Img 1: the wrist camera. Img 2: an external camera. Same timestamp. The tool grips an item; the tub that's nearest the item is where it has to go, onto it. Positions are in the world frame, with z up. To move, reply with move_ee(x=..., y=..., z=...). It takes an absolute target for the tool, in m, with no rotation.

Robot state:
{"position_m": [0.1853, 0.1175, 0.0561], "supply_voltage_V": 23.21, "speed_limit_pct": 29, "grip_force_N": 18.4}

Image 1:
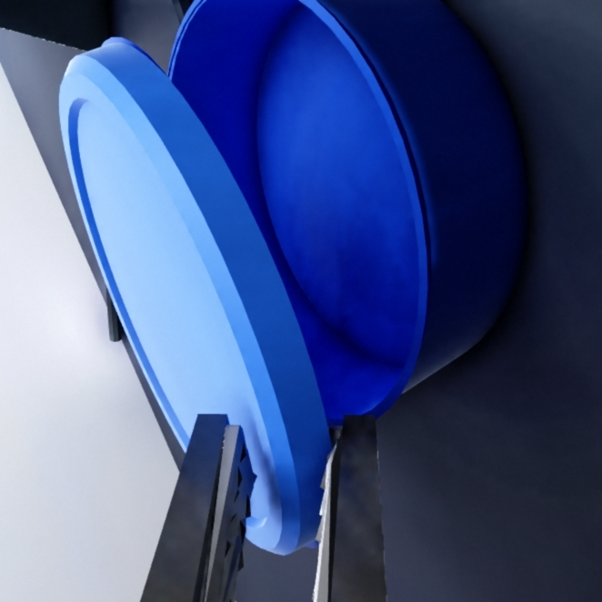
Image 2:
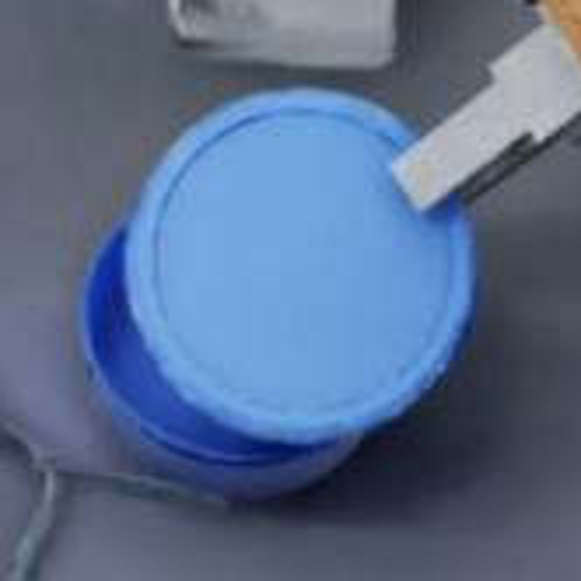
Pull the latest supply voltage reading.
23.21 V

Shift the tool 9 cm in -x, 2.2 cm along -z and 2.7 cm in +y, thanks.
move_ee(x=0.0953, y=0.1445, z=0.0341)
